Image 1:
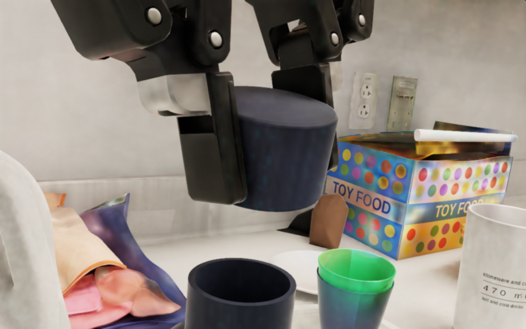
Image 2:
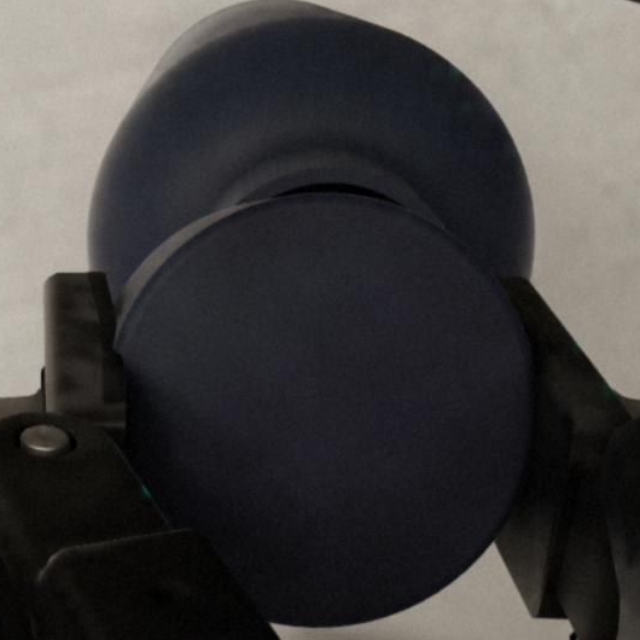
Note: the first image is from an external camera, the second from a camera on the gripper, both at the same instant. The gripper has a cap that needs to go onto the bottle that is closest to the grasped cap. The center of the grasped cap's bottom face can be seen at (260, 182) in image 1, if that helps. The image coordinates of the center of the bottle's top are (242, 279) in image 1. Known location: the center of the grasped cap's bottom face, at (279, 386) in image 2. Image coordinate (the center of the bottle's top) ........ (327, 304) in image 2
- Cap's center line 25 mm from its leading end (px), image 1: (271, 112)
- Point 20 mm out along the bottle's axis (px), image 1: (247, 222)
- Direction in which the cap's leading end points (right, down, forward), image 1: [-0.15, 0.91, 0.38]
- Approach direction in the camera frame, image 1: [-0.09, 0.98, 0.20]
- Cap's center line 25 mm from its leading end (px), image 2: (318, 410)
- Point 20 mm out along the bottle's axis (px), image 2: (339, 338)
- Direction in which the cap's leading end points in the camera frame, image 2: [-0.03, -0.08, 1.00]
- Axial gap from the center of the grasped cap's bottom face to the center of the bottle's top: 31.9 mm
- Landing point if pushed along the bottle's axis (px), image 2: (269, 324)
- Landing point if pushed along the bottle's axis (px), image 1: (251, 270)
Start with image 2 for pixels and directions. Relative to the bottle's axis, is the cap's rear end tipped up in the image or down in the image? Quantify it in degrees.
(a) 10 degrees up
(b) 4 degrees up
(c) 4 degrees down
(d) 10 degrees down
a
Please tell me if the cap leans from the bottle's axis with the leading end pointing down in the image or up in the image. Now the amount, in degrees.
Down, 10 degrees
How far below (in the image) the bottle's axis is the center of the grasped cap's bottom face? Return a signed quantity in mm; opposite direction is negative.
2.9
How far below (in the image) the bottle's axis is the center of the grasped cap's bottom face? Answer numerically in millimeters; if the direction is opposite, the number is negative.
2.9
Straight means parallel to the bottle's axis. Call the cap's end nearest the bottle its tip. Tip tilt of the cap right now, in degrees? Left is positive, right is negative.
+6°
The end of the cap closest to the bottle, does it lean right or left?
It leans left.
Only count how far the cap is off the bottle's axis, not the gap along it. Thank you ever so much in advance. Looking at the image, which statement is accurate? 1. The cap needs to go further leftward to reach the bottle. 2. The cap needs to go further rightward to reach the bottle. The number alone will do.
2
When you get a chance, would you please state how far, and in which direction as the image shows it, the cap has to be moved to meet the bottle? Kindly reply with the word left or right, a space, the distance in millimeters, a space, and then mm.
right 7.6 mm
